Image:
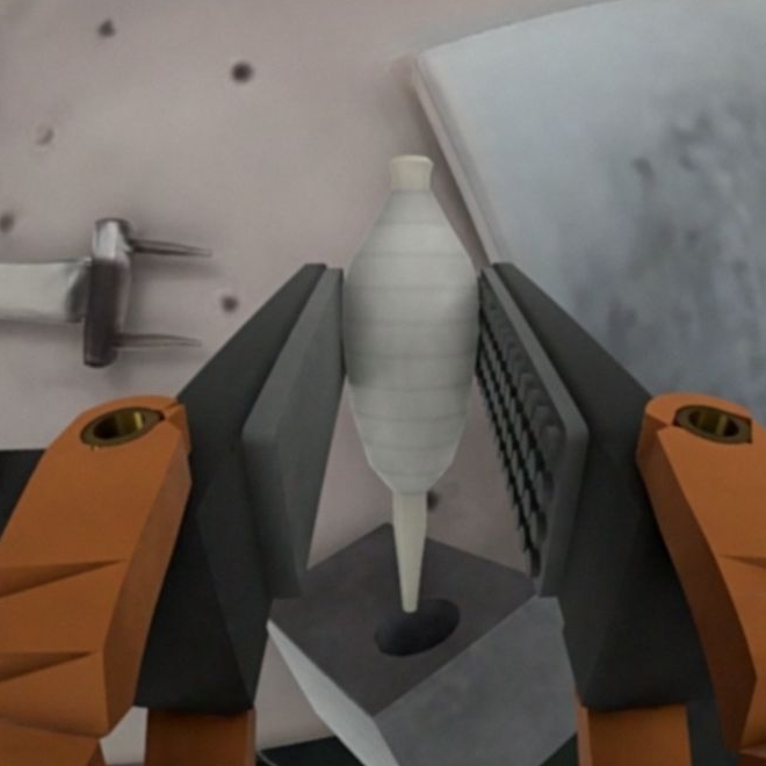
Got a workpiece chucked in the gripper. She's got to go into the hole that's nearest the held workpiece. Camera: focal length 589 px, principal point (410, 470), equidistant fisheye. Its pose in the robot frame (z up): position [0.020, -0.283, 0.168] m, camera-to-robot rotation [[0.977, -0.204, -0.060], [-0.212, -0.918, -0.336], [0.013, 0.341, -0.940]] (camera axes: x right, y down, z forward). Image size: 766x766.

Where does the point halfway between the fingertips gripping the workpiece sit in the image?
(409, 321)
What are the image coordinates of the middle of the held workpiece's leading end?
(409, 608)
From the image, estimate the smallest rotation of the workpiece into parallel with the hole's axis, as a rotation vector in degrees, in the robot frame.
[-1, 0, 20]
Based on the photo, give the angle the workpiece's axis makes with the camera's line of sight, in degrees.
56°
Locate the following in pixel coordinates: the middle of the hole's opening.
(416, 626)
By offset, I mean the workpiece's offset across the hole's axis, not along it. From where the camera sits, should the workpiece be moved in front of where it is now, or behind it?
in front
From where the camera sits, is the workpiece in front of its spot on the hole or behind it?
behind
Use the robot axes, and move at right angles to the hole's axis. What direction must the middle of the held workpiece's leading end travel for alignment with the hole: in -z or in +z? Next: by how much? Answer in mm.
+z, 0.8 mm
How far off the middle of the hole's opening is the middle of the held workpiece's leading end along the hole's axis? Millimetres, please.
4.4 mm
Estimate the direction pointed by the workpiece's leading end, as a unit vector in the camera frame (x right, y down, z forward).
[0.00, 0.93, 0.36]
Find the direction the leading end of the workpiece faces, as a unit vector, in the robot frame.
[-0.22, -0.98, -0.02]
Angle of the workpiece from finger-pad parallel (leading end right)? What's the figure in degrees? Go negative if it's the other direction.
0
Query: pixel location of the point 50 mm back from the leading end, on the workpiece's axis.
(410, 378)
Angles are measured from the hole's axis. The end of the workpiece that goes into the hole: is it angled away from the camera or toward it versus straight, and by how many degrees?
Away from the camera, 5°
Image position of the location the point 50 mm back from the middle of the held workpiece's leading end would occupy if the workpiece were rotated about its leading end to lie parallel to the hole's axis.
(320, 392)
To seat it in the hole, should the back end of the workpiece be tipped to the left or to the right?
left
